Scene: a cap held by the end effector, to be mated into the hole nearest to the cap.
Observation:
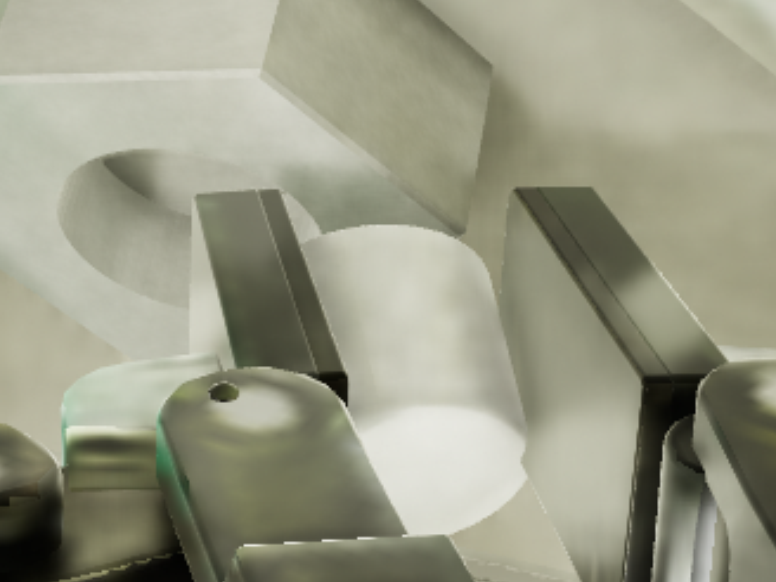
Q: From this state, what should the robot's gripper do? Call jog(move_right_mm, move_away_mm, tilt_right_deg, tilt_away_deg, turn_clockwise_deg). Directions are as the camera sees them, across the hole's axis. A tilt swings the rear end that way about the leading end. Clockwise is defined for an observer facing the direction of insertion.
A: jog(-16.5, 4.7, -19, 6, 0)
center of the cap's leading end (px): (359, 306)
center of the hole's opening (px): (189, 234)
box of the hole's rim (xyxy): [56, 148, 325, 313]
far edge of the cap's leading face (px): (341, 381)
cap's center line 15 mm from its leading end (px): (391, 450)
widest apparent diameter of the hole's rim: 276 px
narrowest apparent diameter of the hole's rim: 153 px
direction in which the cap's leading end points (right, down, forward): [-0.09, -0.74, 0.66]
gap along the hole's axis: 6.4 mm
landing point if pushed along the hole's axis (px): (371, 248)
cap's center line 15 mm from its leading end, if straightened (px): (330, 453)
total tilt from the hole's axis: 20°
